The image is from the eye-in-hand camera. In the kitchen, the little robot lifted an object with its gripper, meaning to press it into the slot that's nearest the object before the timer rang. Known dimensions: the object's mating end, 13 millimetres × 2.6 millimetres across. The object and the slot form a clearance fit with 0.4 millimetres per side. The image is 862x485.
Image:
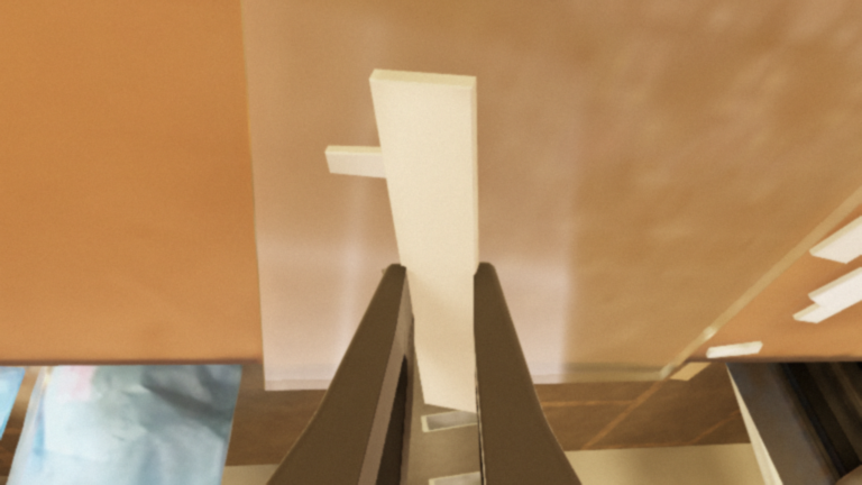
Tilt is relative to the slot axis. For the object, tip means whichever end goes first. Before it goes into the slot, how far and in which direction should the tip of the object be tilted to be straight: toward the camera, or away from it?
5° away from the camera
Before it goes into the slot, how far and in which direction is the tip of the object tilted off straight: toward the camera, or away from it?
5° toward the camera
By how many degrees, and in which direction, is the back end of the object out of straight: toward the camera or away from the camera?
5°, away from the camera
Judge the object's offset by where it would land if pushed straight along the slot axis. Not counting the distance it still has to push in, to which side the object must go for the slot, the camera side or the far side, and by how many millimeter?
To the camera side, 3 mm.
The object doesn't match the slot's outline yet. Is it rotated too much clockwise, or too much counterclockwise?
It's rotated too much clockwise.
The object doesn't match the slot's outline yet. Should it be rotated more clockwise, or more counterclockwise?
It should be rotated more counterclockwise.
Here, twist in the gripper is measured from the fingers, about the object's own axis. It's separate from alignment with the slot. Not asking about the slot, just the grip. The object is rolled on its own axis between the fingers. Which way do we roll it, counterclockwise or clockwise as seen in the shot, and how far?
Counterclockwise, 11°
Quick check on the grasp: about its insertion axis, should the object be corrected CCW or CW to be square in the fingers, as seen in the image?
CCW
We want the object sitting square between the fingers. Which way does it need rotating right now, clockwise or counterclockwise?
It needs rotating counterclockwise, by 11°.
